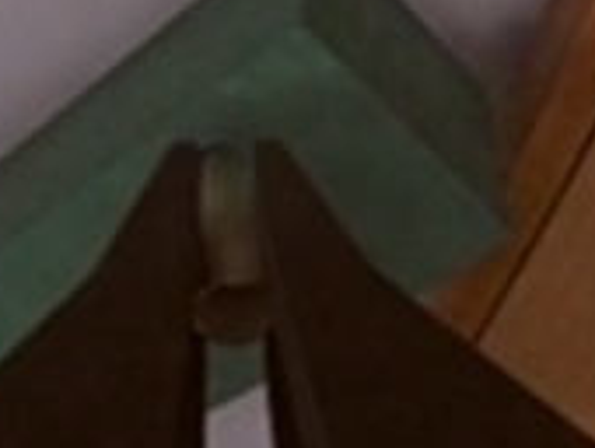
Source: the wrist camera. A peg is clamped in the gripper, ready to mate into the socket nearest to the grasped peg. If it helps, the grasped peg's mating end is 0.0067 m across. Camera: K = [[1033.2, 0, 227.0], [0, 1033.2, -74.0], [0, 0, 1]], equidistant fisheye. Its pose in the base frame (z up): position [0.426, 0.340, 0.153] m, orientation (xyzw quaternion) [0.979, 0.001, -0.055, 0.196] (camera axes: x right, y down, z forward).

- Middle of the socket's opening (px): (220, 166)
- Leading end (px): (223, 163)
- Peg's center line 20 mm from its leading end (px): (227, 225)
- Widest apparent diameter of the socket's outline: 56 px
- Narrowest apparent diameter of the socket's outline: 44 px
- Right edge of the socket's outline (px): (247, 171)
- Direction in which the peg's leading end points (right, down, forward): [-0.03, -0.13, 0.99]
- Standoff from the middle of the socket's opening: 1.7 mm
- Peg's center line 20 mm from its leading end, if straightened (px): (204, 262)
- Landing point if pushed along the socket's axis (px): (224, 156)

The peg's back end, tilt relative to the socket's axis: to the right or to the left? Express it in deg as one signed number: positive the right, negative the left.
5.1

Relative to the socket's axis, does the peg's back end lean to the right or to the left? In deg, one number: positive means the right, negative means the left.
5.1

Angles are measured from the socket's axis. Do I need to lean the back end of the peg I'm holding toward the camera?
No.

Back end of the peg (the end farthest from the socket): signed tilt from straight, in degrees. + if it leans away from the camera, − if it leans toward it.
-16.1°

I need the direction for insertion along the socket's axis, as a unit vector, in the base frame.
[0.00, 0.00, -1.00]

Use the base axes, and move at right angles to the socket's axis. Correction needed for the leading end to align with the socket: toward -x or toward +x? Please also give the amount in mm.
0.7 mm -x

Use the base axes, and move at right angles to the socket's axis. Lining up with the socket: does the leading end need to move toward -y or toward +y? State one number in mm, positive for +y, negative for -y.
-1.7

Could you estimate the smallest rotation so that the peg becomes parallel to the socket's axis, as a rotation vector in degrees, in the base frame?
[15, -8, 0]

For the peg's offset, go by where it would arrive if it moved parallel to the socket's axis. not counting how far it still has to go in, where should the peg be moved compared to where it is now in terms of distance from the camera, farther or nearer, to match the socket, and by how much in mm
farther, 1.8 mm

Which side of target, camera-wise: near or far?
Near.
